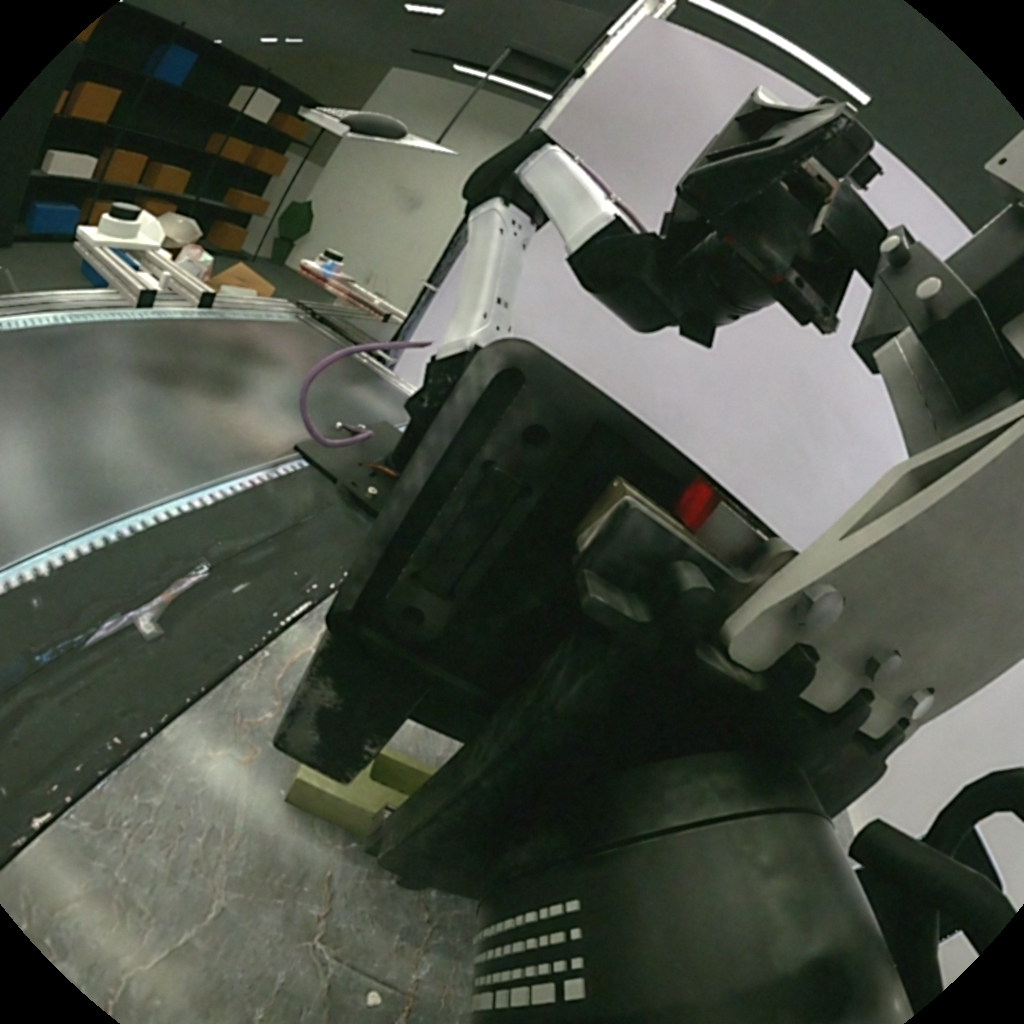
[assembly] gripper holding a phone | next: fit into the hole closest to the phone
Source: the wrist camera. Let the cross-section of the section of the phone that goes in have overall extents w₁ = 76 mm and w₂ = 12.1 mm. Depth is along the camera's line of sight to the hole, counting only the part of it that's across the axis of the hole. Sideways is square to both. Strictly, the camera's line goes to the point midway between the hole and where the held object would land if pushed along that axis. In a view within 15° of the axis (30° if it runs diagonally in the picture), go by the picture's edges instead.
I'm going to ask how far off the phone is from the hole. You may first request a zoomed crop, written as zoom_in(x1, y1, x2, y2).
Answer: zoom_in(260, 580, 540, 860)
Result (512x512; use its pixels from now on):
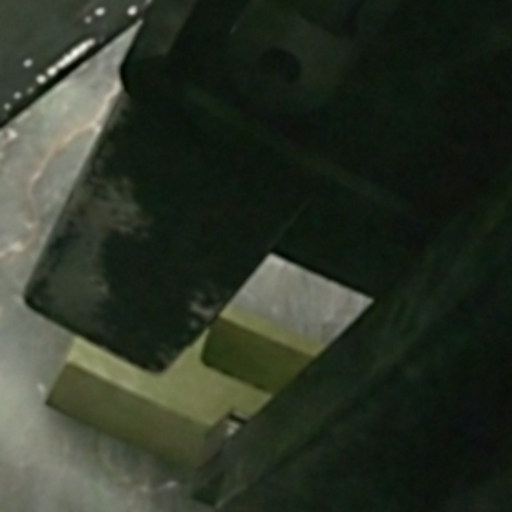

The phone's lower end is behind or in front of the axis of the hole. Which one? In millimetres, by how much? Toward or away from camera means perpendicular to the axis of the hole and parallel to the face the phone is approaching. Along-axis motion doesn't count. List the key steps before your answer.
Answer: Leading end at [339, 267], hole at [346, 395]
Gap along the axis ≈ 21.0 mm
Pushed straight in, it lands at [306, 300]
Its miss has a component of 37.7 px away from the viewer
Scale that way ≈ 2.92 px/mm
Offset = 37.7 / 2.92 = 12.9 mm
Answer: 12.9 mm behind

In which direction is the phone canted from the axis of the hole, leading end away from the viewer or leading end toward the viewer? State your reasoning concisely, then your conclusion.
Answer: Leading end at [339, 267]
10 mm back along its center line: [356, 253]
If it were straight, that would be at [357, 249]
The difference has a component of 3.5 px toward the viewer
At about 2.94 px/mm, that's 3.5 / 2.94 = 1.2 mm
Its back end leans asin(1.2 / 10) = 7° that way, so its leading end points away from the viewer
Answer: away

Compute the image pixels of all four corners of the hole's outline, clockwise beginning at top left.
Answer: [214, 313], [476, 414], [473, 462], [197, 363]

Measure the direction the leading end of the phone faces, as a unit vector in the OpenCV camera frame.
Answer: [-0.52, 0.68, 0.51]
